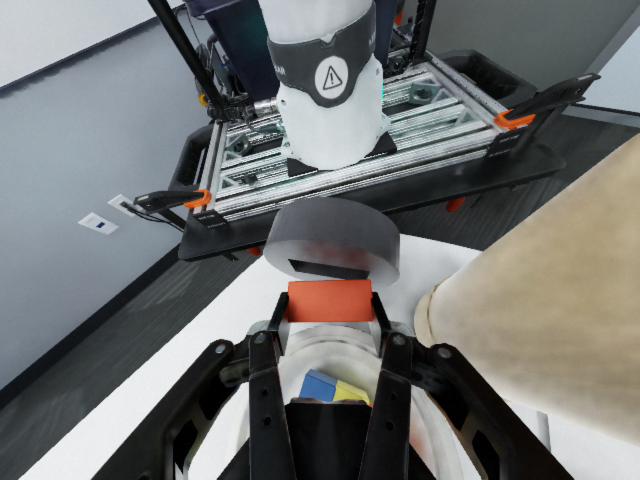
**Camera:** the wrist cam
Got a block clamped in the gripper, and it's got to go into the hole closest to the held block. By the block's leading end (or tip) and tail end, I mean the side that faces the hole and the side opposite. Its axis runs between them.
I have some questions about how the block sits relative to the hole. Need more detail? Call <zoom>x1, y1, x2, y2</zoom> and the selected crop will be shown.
<zoom>210, 220, 390, 400</zoom>
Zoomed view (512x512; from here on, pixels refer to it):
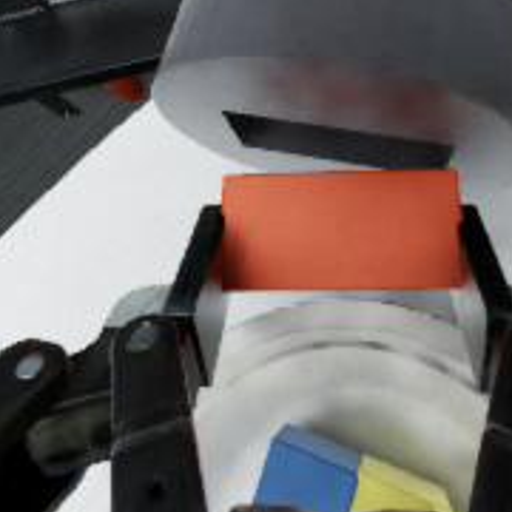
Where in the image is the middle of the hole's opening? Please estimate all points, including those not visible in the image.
(336, 146)
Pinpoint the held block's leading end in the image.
(339, 176)
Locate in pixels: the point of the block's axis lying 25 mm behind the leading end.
(342, 275)
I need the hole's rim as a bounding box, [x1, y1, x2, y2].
[220, 110, 456, 178]
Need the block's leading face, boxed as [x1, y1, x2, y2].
[221, 167, 457, 184]
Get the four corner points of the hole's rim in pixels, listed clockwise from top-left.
(220, 110), (456, 146), (441, 178), (242, 146)
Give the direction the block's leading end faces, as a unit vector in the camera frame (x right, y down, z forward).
[-0.02, -0.94, 0.33]
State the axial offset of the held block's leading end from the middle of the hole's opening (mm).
9.1 mm
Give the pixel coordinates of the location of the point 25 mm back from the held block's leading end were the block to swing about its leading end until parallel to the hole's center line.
(322, 273)
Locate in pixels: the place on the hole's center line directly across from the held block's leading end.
(331, 177)
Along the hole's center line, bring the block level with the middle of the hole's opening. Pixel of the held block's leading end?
(345, 145)
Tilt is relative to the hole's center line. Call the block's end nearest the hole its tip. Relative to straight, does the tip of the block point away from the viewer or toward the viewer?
toward
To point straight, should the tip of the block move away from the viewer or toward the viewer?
away
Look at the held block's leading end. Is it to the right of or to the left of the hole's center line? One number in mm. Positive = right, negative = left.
2.3
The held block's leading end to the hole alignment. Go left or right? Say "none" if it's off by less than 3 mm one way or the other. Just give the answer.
none
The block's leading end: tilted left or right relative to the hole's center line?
left
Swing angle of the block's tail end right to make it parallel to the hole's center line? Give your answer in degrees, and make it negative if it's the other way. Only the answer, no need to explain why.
-12
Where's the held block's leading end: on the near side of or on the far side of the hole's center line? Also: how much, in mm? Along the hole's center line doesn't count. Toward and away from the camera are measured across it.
Can't tell exactly from this view: probably between 10.0 mm to the near side and 2.0 mm to the far side. A closer look or another angle would help.
